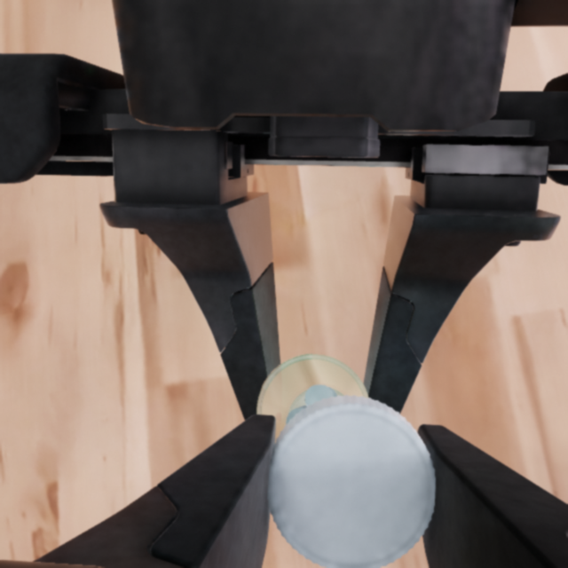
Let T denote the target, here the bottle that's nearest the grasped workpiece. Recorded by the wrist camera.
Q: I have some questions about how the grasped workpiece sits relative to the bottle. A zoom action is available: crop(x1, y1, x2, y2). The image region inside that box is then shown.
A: crop(200, 218, 550, 568)
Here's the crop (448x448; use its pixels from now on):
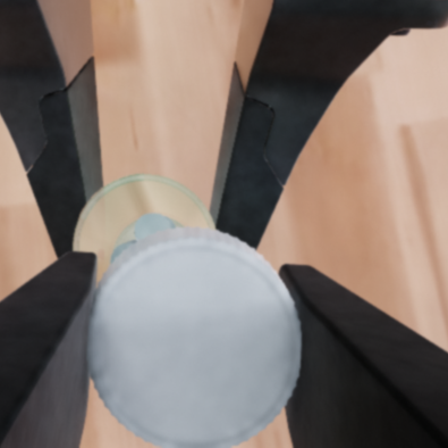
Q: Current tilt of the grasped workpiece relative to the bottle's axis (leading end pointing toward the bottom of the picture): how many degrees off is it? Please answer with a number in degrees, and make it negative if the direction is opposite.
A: -16
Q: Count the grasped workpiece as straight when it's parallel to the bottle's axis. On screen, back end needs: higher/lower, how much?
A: Higher, 16°
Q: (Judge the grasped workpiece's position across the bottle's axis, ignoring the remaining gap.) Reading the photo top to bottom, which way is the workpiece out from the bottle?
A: Toward the bottom
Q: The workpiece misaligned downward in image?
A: Yes
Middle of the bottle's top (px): (145, 247)
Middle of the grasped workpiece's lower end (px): (190, 328)
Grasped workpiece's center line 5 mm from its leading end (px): (192, 342)
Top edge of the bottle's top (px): (144, 173)
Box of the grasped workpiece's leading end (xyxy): [87, 225, 294, 430]
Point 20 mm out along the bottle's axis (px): (139, 238)
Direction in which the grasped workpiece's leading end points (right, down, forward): [0.04, -0.01, 1.00]
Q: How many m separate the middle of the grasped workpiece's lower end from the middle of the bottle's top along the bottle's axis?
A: Can't tell exactly when looking along the axis: about 0.014 to 0.028 m. A look from the side would settle it.
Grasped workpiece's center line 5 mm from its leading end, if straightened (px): (191, 330)
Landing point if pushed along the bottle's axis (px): (187, 322)
